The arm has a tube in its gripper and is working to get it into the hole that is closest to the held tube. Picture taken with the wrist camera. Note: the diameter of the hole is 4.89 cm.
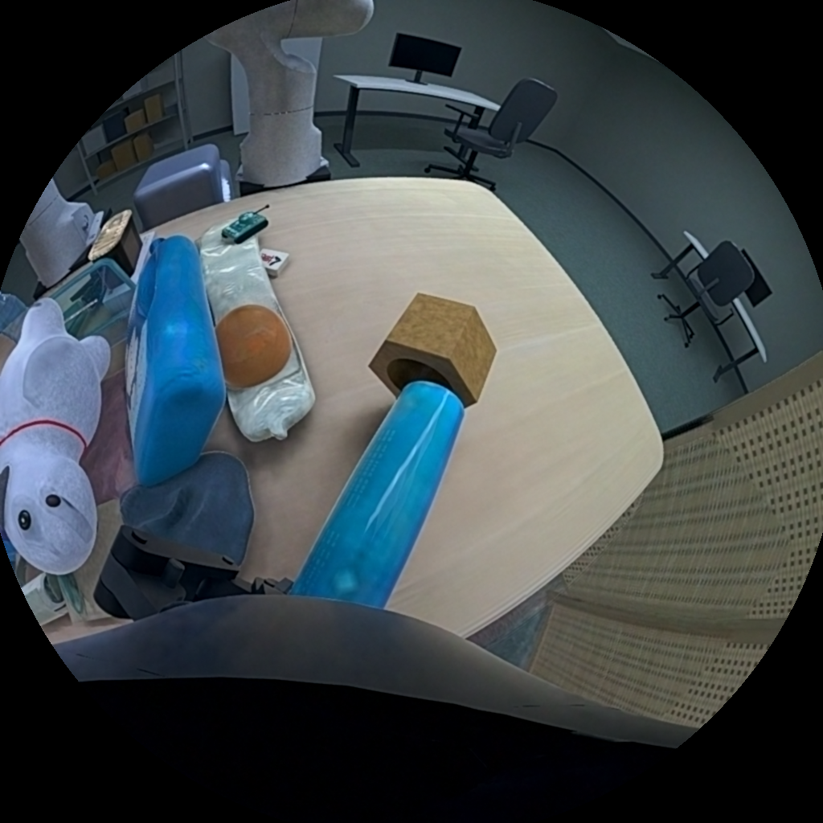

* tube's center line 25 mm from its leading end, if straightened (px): [417, 436]
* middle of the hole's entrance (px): [419, 383]
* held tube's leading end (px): [433, 403]
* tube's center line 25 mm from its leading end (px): [418, 434]
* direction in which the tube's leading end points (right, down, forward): [0.40, -0.76, 0.52]
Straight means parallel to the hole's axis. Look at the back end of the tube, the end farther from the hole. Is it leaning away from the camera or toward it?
Toward it
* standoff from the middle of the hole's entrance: 9 mm
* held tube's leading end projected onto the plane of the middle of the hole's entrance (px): [438, 392]
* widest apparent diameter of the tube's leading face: 67 px
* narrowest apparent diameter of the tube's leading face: 38 px
